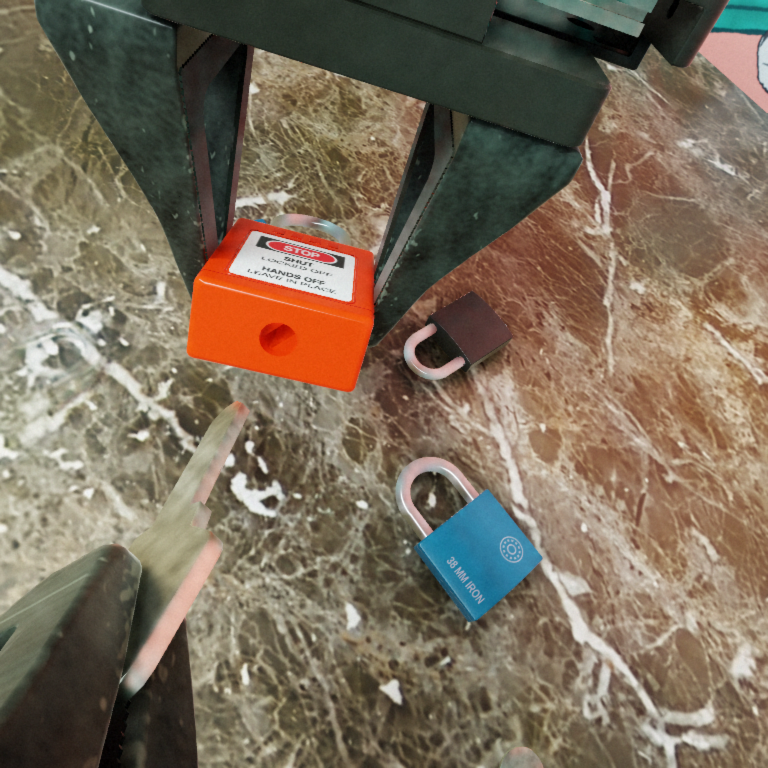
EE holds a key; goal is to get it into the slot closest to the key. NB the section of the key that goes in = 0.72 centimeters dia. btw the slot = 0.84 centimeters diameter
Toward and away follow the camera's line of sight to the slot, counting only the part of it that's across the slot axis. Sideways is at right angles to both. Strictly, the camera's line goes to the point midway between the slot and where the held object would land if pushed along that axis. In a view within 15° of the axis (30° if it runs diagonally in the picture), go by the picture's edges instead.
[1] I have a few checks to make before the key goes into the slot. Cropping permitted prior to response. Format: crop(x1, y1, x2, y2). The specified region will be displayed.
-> crop(110, 260, 400, 550)
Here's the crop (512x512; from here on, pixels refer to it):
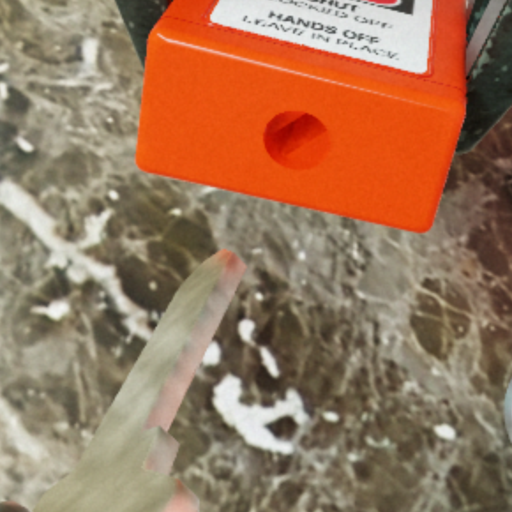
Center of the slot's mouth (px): (297, 140)
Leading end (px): (221, 261)
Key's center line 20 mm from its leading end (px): (154, 386)
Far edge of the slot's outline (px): (287, 168)
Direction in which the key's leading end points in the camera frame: [0.05, -0.48, 0.87]
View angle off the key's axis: 36°
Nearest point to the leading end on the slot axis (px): (257, 270)
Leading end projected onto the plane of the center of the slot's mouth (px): (267, 133)
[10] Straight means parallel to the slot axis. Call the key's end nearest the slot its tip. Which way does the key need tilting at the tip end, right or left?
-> Left
